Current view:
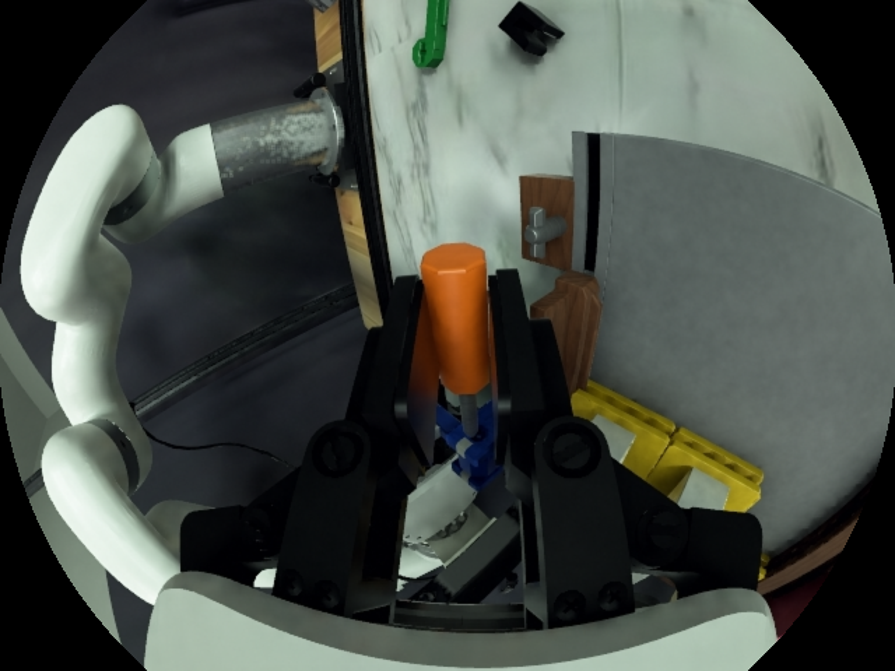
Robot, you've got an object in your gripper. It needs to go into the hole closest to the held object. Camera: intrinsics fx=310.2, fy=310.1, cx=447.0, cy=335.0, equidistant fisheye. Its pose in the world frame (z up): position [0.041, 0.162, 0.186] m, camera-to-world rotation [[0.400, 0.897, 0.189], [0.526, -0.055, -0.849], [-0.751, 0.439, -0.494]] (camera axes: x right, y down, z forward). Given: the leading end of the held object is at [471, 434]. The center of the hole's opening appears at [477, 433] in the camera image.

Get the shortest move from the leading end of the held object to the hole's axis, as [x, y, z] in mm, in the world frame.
[0.1, 0.2, -3.1]

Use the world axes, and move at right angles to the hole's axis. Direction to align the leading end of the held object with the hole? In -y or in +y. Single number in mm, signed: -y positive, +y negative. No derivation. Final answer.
-0.2

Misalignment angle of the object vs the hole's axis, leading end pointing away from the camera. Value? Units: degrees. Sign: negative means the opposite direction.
6.5

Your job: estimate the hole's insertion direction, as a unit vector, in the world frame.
[0.88, -0.47, 0.00]

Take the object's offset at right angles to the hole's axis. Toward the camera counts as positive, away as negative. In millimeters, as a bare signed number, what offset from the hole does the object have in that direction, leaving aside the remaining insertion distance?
1.8

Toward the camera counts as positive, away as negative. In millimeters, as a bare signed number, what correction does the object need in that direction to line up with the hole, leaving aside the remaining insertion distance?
-1.8

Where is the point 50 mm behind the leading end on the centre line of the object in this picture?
[462, 343]

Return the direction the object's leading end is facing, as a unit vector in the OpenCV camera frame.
[0.11, 0.75, 0.65]

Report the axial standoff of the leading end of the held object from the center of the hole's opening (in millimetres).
2.1 mm

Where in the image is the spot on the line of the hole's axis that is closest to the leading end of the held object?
[477, 430]

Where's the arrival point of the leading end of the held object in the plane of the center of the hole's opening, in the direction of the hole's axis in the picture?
[471, 437]
